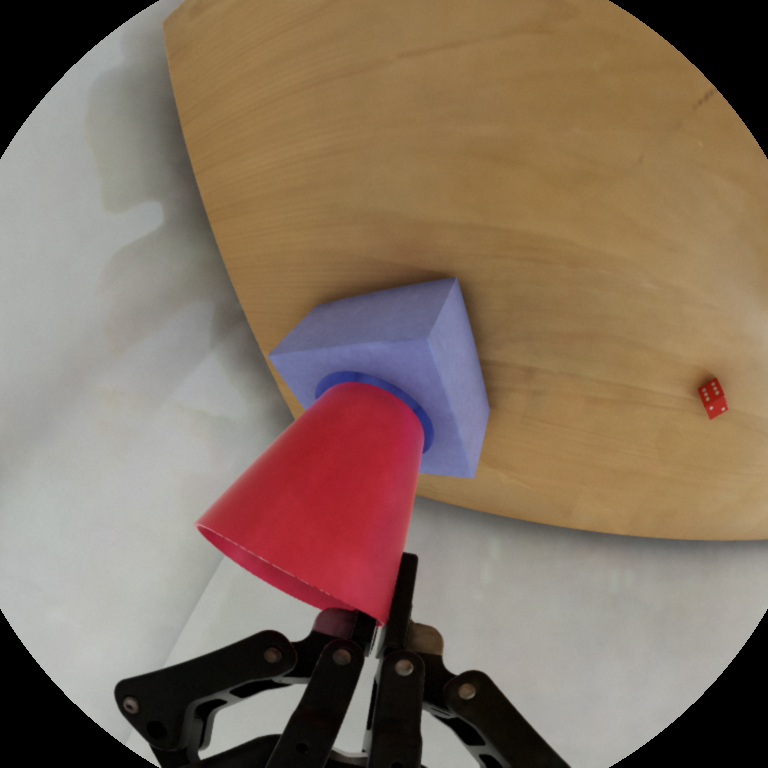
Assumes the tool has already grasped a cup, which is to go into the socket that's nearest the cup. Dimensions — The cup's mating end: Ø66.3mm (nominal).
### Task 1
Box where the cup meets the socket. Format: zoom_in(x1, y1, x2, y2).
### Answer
zoom_in(210, 360, 590, 740)
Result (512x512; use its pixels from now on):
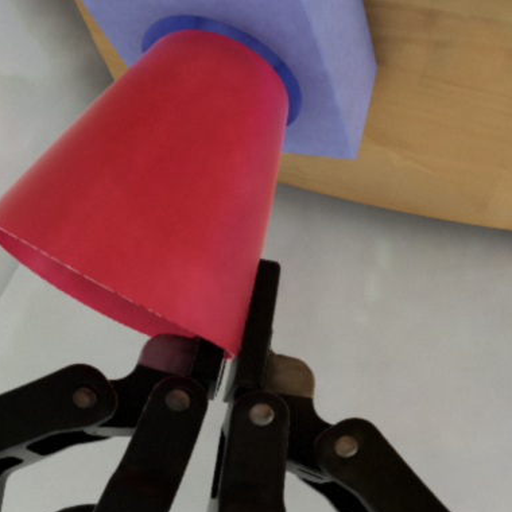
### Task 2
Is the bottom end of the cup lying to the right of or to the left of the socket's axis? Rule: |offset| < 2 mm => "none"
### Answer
none
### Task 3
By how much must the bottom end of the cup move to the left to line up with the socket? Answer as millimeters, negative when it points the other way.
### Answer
0.7
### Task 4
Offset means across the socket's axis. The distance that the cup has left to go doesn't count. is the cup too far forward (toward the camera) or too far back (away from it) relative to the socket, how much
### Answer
too far forward, 3.5 mm
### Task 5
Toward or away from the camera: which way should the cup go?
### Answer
Away from the camera
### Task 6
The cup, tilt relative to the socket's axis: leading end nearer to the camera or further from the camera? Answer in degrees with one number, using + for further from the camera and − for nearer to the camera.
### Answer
7
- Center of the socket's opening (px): (217, 81)
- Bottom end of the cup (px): (214, 90)
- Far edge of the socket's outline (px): (199, 116)
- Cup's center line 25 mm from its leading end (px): (187, 141)
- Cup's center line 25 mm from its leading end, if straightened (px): (185, 145)
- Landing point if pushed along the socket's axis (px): (221, 77)
